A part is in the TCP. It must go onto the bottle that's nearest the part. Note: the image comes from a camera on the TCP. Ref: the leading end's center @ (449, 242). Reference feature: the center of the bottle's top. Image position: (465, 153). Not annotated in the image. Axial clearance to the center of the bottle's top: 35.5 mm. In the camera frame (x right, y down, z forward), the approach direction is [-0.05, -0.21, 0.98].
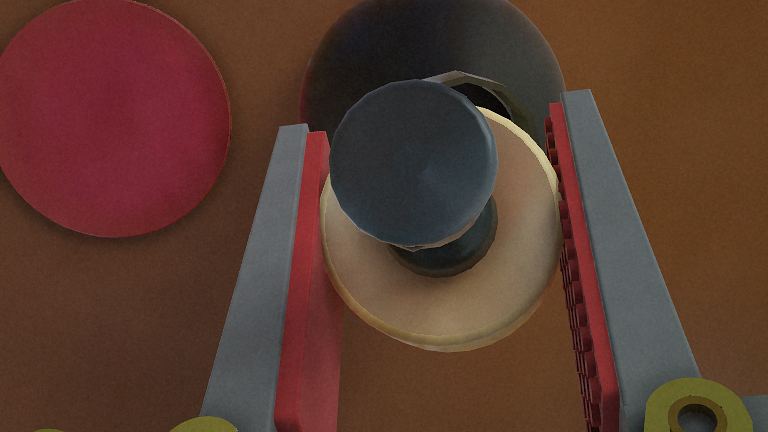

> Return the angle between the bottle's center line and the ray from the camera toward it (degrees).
11.4°
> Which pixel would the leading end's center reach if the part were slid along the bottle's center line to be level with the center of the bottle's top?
(429, 202)
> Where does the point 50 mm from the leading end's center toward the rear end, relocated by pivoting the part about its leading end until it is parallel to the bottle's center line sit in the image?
(498, 345)
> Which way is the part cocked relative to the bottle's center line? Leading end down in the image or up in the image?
Down
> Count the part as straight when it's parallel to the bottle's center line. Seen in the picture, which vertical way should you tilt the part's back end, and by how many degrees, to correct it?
Down, 23.0°
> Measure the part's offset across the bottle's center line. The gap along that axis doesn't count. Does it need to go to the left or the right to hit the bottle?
right
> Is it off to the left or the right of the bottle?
left
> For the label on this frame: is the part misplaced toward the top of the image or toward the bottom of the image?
Bottom
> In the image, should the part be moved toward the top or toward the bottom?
Top
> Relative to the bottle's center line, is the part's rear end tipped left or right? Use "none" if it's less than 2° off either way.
Left
